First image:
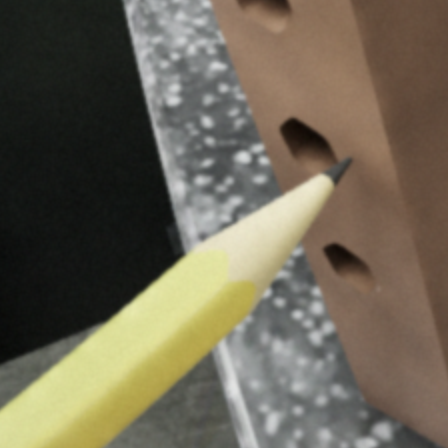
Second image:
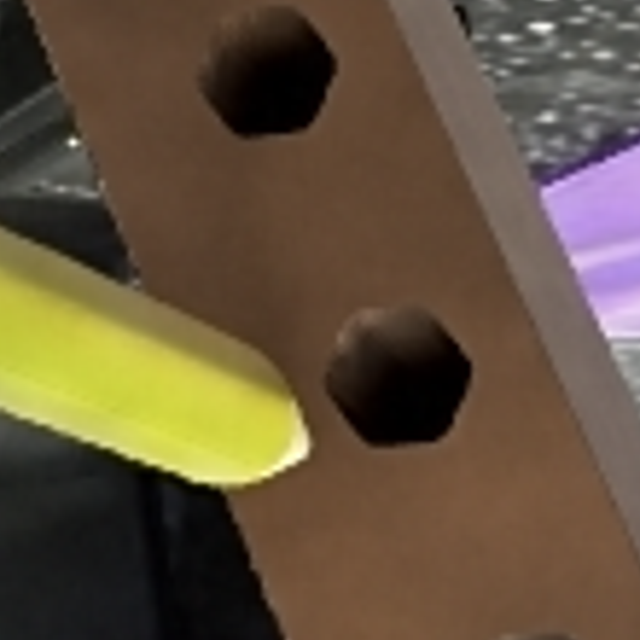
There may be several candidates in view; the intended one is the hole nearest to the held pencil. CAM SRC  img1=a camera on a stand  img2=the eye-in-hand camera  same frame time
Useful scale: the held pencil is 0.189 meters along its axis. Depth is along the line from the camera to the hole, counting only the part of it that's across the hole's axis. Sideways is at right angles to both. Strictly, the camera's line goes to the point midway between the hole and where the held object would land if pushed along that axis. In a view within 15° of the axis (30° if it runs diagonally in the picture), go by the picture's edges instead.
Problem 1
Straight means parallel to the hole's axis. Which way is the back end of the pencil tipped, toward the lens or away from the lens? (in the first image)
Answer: Toward the lens
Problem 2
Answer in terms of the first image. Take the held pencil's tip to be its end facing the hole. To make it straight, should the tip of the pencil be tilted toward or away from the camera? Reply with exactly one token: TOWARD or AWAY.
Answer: TOWARD
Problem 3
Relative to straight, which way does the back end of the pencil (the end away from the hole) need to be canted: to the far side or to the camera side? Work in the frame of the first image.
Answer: Far side
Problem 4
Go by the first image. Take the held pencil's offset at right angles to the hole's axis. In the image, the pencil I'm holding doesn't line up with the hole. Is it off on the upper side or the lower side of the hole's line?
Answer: lower
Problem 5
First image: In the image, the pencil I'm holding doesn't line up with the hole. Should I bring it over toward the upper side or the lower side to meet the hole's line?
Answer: upper
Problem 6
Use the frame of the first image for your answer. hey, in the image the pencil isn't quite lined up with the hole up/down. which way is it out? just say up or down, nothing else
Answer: down
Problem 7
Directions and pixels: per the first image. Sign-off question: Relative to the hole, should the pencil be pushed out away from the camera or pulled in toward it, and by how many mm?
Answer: Out away from the camera, 5.4 mm
